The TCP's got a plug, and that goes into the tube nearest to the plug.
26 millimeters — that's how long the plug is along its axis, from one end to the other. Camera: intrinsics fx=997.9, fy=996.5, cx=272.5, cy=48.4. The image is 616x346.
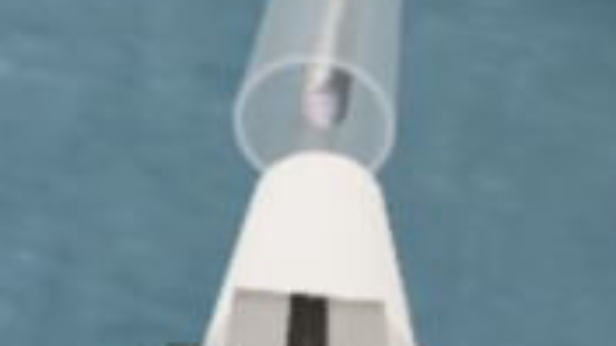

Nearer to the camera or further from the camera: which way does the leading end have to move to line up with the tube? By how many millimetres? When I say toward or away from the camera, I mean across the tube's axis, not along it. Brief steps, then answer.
Leading end at (318, 200), tube at (313, 127)
Gap along the axis ≈ 12.6 mm
Pushed straight in, it lands at (326, 142)
Its miss has a component of 12.1 px further from the camera
Scale that way ≈ 6.45 px/mm
Offset = 12.1 / 6.45 = 1.9 mm
=> nearer, 1.9 mm
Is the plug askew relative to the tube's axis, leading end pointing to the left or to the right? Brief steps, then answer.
Leading end at (318, 200)
10 mm back along its center line: (315, 257)
If it were straight, that would be at (310, 254)
The difference has a component of 5.0 px to the right
At about 9.07 px/mm, that's 5.0 / 9.07 = 0.6 mm
Its tail end leans asin(0.6 / 10) = 3° that way, so its leading end points to the left
=> left
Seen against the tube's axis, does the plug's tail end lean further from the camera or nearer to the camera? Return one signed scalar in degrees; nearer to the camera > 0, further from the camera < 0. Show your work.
Leading end at (318, 200)
10 mm back along its center line: (315, 257)
If it were straight, that would be at (310, 254)
The difference has a component of 2.4 px further from the camera
At about 7.06 px/mm, that's 2.4 / 7.06 = 0.3 mm
Its tail end leans asin(0.3 / 10) = 2° that way, so its leading end points nearer to the camera
=> -2
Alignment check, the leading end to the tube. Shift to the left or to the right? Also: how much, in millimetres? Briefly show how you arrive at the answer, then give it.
Leading end at (318, 200), tube at (313, 127)
Gap along the axis ≈ 12.6 mm
Pushed straight in, it lands at (326, 142)
Its miss has a component of 15.5 px to the right
Scale that way ≈ 7.71 px/mm
Offset = 15.5 / 7.71 = 2.0 mm
=> left, 2.0 mm
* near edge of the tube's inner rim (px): (322, 65)
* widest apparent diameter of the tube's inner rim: 142 px
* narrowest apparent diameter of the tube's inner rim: 121 px
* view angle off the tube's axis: 33°
